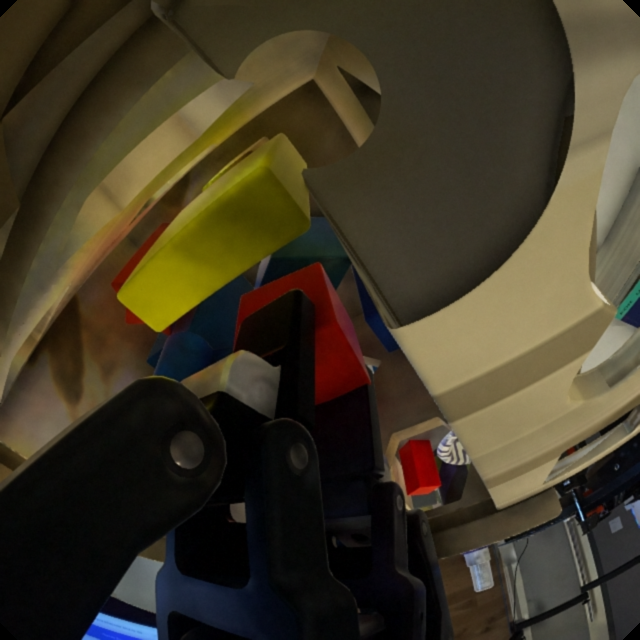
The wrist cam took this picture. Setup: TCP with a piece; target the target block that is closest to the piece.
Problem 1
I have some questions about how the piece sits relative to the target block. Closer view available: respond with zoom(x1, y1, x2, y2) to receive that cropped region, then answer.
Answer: zoom(190, 160, 400, 370)
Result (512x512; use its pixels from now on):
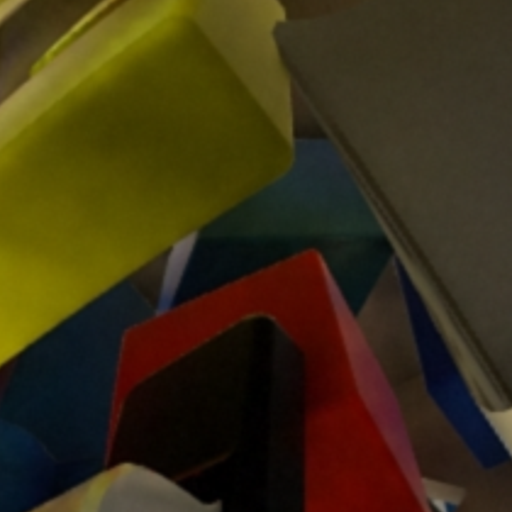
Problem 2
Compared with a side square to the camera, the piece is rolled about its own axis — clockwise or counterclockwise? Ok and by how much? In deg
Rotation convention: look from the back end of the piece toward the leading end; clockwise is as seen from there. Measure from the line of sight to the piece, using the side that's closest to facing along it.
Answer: counterclockwise, 29°
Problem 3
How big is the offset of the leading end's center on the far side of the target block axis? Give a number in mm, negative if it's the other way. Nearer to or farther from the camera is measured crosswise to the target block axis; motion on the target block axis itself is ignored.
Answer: -0.3
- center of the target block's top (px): (263, 314)
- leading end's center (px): (263, 364)
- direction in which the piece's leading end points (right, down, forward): [-0.04, -0.66, 0.75]
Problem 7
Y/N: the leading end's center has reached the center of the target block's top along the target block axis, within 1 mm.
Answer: no
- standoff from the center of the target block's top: 12.9 mm
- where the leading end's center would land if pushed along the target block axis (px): (263, 312)
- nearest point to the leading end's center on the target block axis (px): (263, 366)
